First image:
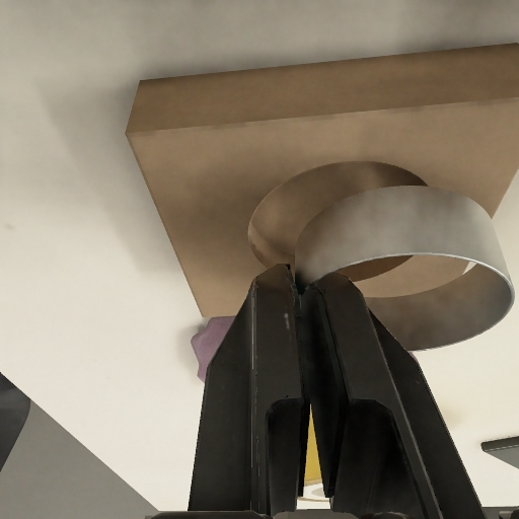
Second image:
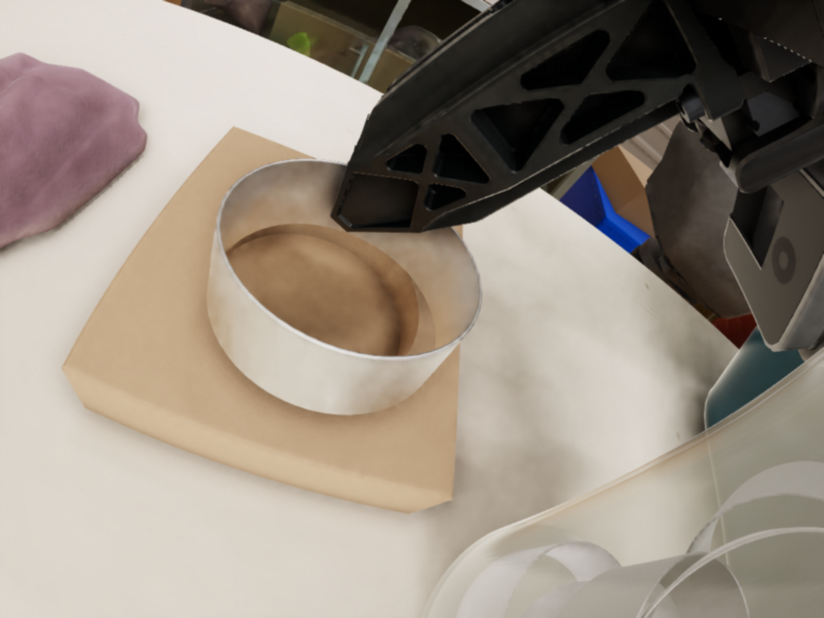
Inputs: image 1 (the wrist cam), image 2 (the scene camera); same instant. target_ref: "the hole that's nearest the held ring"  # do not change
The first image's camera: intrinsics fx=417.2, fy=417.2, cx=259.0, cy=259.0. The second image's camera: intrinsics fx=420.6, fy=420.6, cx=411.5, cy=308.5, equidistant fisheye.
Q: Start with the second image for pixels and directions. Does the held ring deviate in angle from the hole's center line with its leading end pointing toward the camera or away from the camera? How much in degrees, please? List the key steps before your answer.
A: Leading end at (329, 303)
10 mm back along its center line: (345, 268)
If it were straight, that would be at (346, 272)
The difference has a component of 3.3 px away from the camera
At about 4.08 px/mm, that's 3.3 / 4.08 = 0.8 mm
Its back end leans asin(0.8 / 10) = 5° that way, so its leading end points toward the camera
=> 5° toward

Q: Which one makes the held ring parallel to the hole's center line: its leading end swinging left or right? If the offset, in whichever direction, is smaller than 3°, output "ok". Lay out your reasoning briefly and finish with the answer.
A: Leading end at (329, 303)
10 mm back along its center line: (345, 268)
If it were straight, that would be at (346, 272)
The difference has a component of 2.3 px left
At about 5.62 px/mm, that's 2.3 / 5.62 = 0.4 mm
Its back end leans asin(0.4 / 10) = 2° that way, so its leading end points right
=> ok

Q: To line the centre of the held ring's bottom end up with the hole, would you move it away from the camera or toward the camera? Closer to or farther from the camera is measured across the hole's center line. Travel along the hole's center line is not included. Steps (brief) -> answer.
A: The second image: leading end at (329, 303), hole at (319, 285)
The first image: leading end at (389, 251), hole at (340, 233)
Let g be the gap along the axis, d the offset away from the second image's camera, and s the offset to the right in the second image
s ≈ 3.5 mm
In the second image it looks -2.3 mm out along the axis: 0.65 g + 0.76 d - 0.02 s = -2.3
In the first image it looks 6.7 mm out along the axis: 0.78 g - 0.18 d - 0.6 s = 6.7
Solving: g = 8.9 mm, d = -10.5 mm
=> Away

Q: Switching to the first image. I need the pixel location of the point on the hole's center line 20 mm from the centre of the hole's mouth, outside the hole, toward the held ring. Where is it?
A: (351, 296)

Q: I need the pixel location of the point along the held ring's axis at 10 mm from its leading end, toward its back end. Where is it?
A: (393, 285)

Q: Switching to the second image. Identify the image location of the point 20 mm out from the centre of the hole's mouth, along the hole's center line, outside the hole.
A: (349, 224)

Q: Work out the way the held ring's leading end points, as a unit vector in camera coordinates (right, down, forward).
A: [-0.42, 0.62, 0.66]

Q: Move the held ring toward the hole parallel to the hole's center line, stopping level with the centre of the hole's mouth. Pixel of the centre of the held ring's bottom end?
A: (317, 326)

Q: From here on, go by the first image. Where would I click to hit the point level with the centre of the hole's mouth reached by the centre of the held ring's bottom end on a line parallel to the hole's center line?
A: (382, 225)
